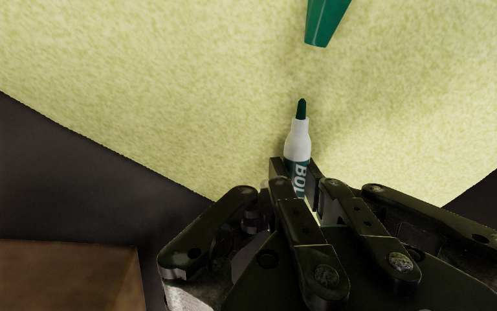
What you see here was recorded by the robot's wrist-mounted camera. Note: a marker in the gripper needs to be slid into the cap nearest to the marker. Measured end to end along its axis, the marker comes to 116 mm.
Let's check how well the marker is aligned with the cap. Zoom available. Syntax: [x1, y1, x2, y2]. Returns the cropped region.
[210, 10, 370, 170]
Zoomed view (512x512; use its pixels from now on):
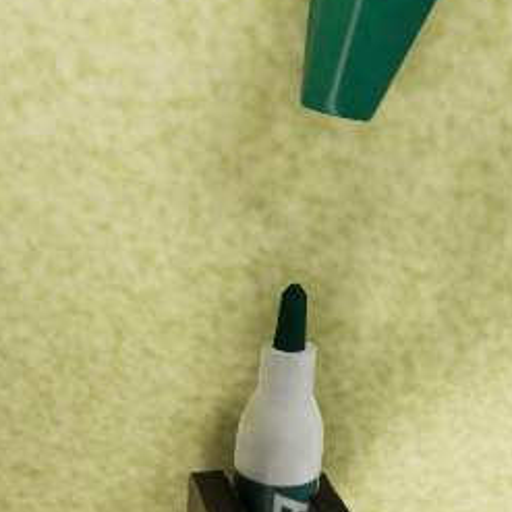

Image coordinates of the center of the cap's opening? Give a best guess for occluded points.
(334, 112)

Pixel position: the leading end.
(295, 284)

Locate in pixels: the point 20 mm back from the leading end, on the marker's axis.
(285, 386)

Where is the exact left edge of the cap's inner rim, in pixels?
(302, 105)

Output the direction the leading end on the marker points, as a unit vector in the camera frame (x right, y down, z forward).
[0.00, -0.88, -0.47]

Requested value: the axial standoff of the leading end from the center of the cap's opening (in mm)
28.5

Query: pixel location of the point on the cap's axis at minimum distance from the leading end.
(284, 278)

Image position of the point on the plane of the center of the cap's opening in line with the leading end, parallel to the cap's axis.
(347, 116)

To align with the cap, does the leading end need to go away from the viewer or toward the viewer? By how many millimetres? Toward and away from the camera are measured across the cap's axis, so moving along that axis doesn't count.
Can't tell exactly from this view: somewhere between 3.0 mm toward and 14.0 mm away. I'd look again from closer, or from another side.

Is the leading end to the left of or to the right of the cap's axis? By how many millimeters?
2.2 mm right

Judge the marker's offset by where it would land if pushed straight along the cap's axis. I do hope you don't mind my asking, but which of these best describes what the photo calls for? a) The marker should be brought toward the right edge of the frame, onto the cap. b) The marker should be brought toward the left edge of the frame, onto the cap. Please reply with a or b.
b
